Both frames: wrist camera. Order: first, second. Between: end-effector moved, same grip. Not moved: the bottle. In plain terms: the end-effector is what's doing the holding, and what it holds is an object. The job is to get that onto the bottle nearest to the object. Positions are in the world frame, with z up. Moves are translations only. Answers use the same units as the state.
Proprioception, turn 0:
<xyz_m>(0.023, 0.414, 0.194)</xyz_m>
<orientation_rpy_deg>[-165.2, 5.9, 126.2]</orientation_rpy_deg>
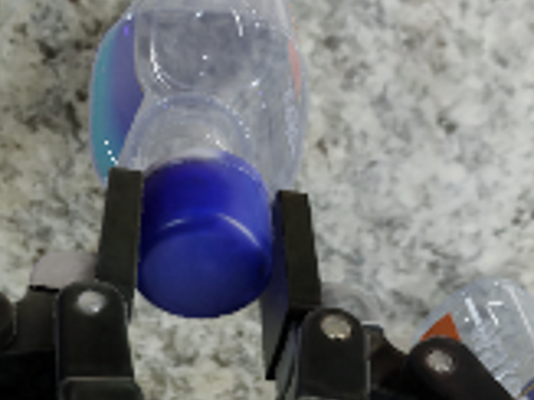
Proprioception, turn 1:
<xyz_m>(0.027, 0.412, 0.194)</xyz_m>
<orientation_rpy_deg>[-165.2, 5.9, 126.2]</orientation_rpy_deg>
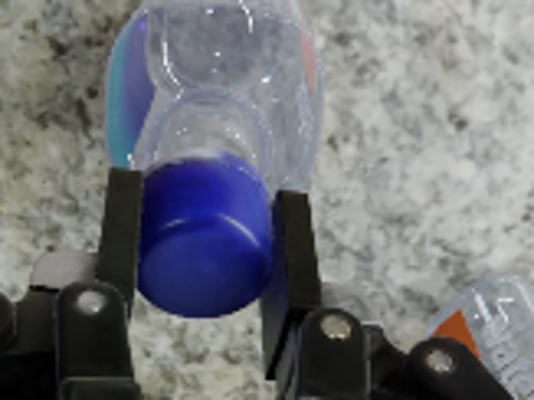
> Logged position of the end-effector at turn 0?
(0.023, 0.414, 0.194)
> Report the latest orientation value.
[-165.2, 5.9, 126.2]
